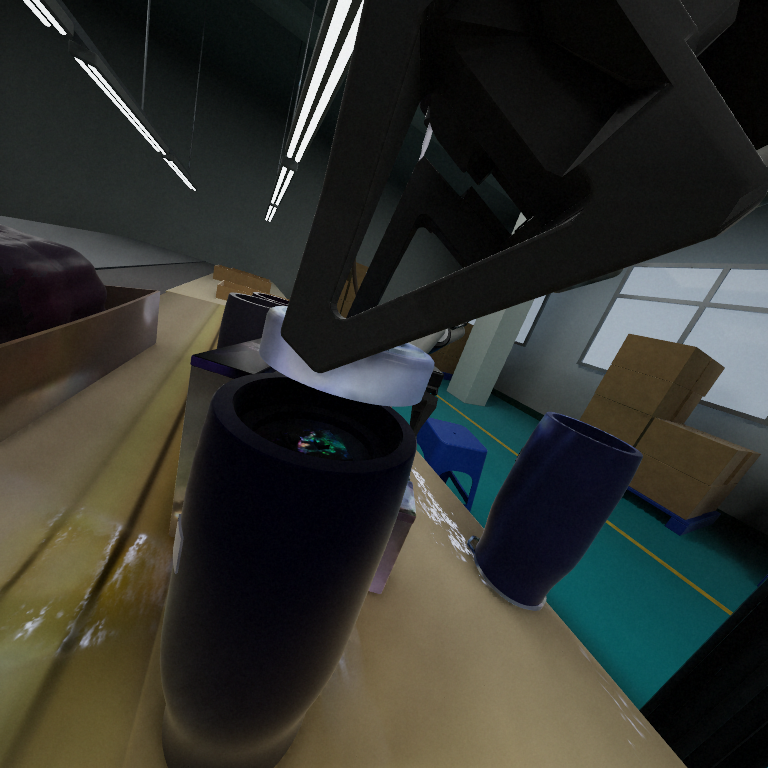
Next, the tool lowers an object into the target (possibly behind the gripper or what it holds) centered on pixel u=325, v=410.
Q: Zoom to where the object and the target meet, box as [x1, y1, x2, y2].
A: [180, 260, 490, 570]
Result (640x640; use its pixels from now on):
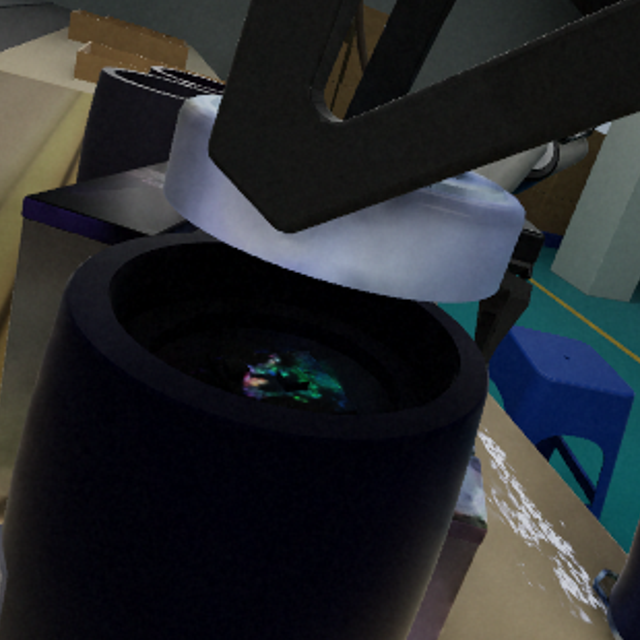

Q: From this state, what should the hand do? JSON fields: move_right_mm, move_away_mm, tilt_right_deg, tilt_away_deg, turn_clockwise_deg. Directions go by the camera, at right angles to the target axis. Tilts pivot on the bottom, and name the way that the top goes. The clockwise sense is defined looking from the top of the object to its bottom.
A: {"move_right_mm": -3.0, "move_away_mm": -1.9, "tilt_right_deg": 0, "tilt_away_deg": -1, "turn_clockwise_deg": 0}
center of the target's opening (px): (300, 309)
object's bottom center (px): (342, 227)
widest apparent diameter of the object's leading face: 350 px
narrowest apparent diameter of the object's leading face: 88 px
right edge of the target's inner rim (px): (458, 352)
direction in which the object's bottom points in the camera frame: [-0.32, 0.91, 0.25]
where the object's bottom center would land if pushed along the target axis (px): (317, 310)
